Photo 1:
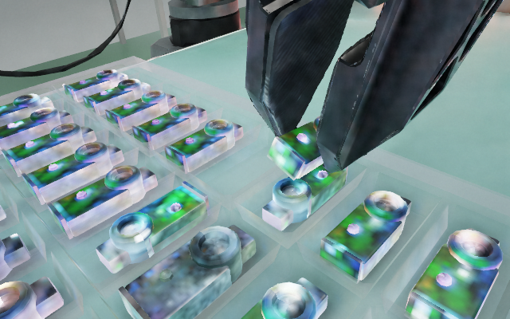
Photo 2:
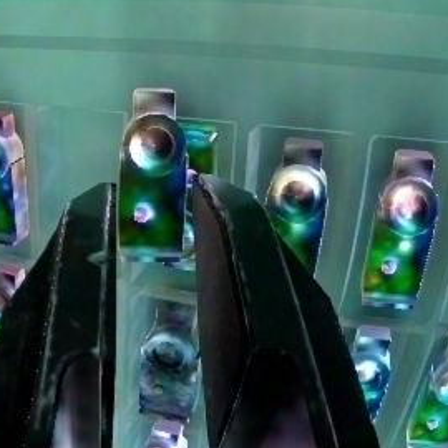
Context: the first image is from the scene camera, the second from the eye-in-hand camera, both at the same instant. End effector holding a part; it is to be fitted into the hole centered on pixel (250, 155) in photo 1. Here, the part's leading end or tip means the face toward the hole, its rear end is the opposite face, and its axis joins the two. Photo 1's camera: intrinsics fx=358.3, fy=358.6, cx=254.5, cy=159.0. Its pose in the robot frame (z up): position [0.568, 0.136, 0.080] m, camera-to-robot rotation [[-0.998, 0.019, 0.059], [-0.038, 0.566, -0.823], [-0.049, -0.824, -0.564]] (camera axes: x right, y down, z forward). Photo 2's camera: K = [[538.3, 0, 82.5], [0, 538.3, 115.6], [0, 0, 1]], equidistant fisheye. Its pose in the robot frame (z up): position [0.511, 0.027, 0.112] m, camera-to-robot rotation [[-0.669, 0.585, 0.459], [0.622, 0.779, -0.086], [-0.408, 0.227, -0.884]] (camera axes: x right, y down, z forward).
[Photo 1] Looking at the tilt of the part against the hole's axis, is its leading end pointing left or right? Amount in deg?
Left, 20 degrees
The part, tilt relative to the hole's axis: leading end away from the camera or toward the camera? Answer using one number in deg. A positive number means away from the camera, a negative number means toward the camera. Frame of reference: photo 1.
8
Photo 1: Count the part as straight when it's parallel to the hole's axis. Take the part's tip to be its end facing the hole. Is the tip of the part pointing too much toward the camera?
No
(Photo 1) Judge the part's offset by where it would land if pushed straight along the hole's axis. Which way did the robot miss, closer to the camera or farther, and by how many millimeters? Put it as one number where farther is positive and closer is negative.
-4.5 mm
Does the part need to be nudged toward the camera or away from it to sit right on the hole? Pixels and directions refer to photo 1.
Away from it
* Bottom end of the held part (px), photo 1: (310, 151)
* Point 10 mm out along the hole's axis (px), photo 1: (248, 131)
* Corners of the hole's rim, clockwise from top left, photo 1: (185, 170), (266, 124), (309, 142), (227, 197)
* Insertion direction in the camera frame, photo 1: [0.05, 0.82, 0.56]
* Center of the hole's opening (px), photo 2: (77, 197)
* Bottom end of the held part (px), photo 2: (151, 170)
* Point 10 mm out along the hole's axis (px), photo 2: (58, 213)
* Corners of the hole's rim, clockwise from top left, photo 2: (32, 105), (123, 113), (121, 283), (39, 265)
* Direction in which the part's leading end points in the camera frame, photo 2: [0.07, -0.12, 0.99]
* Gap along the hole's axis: 4.7 mm
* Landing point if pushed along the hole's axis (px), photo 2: (158, 163)
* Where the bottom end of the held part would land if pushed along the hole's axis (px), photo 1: (309, 162)
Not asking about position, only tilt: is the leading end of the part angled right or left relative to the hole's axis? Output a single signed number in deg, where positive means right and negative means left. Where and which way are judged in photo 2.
-20
